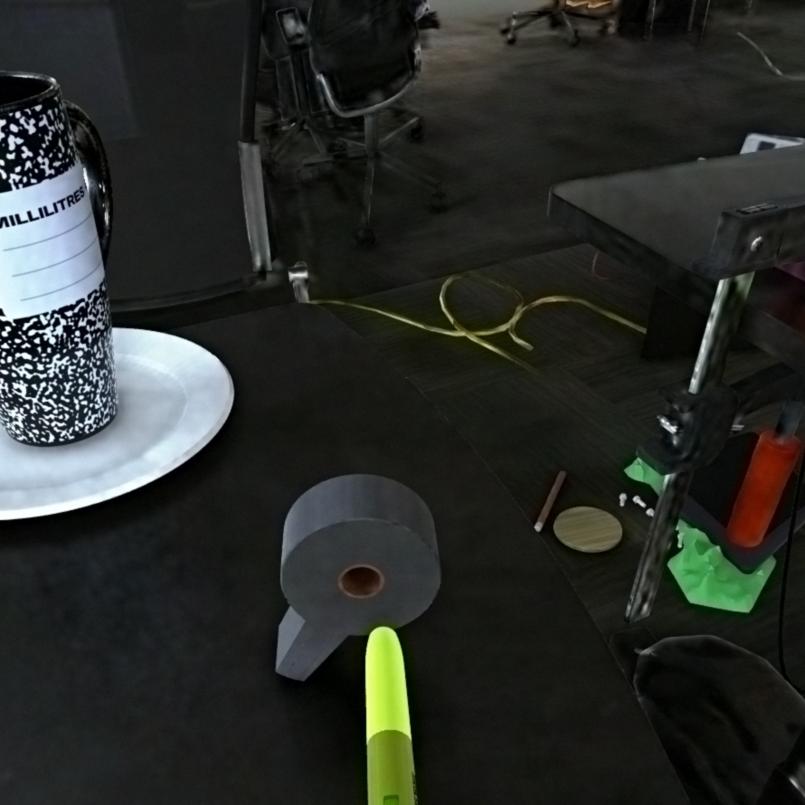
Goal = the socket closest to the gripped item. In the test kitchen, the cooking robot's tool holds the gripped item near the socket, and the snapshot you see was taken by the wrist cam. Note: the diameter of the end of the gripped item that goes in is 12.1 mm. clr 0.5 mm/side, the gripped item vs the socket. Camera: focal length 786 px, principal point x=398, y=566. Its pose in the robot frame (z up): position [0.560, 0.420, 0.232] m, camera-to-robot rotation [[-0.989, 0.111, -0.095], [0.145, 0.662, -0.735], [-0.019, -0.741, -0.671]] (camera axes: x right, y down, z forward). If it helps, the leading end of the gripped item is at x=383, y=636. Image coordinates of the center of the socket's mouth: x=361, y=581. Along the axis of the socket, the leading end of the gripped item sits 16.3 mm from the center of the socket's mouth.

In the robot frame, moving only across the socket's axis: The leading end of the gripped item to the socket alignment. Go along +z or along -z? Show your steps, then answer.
Move right ≈ -6.4 mm, along [-1.00, 0.09, -0.01]
Move to the far side ≈ -9.8 mm, along [0.01, 0.00, -1.00]
z: -6.4 × -0.01 + -9.8 × -1.0 = 9.9 mm
=> +z

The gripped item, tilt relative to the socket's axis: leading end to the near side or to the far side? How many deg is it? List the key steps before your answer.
Leading end at x=383, y=636
50 mm back along its center line: x=389, y=743
If it were straight, that would be at x=390, y=766
The difference has a component of 19.8 px to the near side
At about 2.08 px/mm, that's 19.8 / 2.08 = 9.5 mm
Its back end leans asin(9.5 / 50) = 11° that way, so its leading end points to the far side
=> 11 degrees to the far side

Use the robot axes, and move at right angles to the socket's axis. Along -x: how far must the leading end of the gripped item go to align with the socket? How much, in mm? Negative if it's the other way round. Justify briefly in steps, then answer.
Move right ≈ -6.4 mm, along [-1.00, 0.09, -0.01]
Move to the far side ≈ -9.8 mm, along [0.01, 0.00, -1.00]
x: -6.4 × -1.0 + -9.8 × 0.01 = 6.3 mm
=> -6.3

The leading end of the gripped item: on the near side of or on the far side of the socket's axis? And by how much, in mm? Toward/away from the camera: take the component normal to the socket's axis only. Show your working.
Leading end at x=383, y=636, socket at x=361, y=581
Gap along the axis ≈ 16.3 mm
Pushed straight in, it lands at x=380, y=601
Its miss has a component of 20.8 px to the far side
Scale that way ≈ 2.11 px/mm
Offset = 20.8 / 2.11 = 9.9 mm
=> 9.9 mm to the far side

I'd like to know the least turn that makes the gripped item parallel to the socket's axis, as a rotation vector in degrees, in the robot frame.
[-11, 1, 0]
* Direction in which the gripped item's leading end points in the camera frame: [-0.05, -0.52, 0.85]
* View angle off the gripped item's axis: 36 degrees
